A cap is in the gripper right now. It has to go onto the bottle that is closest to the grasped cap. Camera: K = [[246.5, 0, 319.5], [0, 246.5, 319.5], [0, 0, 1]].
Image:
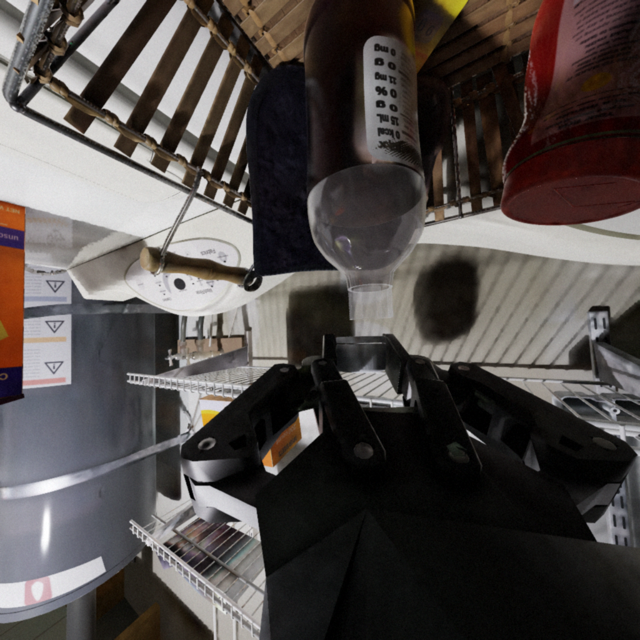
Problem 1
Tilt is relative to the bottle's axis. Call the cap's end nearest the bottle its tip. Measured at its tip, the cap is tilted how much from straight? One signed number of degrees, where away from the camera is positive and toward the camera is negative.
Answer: +2°
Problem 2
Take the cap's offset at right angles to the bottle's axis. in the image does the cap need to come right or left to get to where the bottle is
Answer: right
